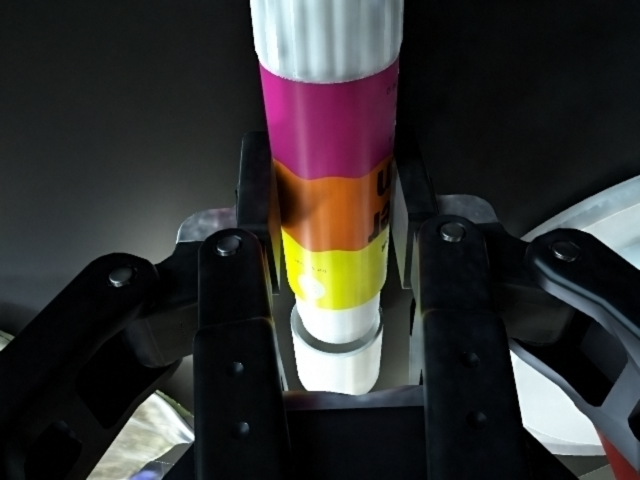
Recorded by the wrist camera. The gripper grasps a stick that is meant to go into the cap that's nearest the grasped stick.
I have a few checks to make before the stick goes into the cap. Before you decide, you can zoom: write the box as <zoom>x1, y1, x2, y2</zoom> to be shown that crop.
<zoom>170, 80, 550, 460</zoom>
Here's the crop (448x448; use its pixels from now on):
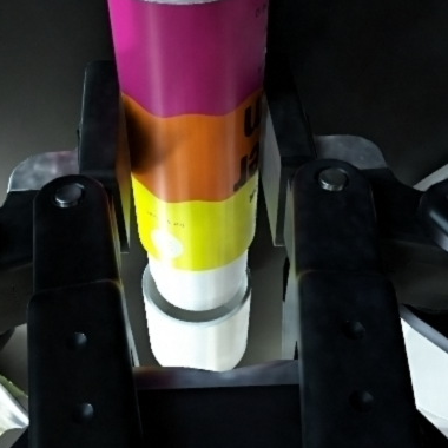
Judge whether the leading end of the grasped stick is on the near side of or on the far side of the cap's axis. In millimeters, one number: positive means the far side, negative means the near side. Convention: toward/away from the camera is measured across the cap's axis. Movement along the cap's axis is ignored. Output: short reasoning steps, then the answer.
Leading end at (198, 275), cap at (196, 279)
Gap along the axis ≈ 2.0 mm
Pushed straight in, it lands at (198, 280)
Its miss has a component of 0.5 px to the near side
Scale that way ≈ 2.9 px/mm
Offset = 0.5 / 2.9 = 0.2 mm
So: -0.2
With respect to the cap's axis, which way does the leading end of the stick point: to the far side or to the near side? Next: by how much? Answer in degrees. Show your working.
Leading end at (198, 275)
50 mm back along its center line: (193, 134)
If it were straight, that would be at (194, 135)
The difference has a component of 1.1 px to the far side
At about 2.92 px/mm, that's 1.1 / 2.92 = 0.4 mm
Its rear end leans asin(0.4 / 50) = 0° that way
So: 0°
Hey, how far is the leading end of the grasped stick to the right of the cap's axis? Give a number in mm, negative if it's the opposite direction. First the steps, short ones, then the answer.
Leading end at (198, 275), cap at (196, 279)
Gap along the axis ≈ 2.0 mm
Pushed straight in, it lands at (198, 280)
Its miss has a component of 1.8 px right
Scale that way ≈ 3.61 px/mm
Offset = 1.8 / 3.61 = 0.5 mm
So: 0.5
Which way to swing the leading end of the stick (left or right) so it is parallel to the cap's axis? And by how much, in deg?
0°
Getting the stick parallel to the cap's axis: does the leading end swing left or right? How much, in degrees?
0°
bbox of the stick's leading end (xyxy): [155, 242, 242, 311]
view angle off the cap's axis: 37°
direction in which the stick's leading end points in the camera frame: [0.05, 0.72, 0.70]
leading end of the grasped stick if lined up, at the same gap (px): (196, 275)
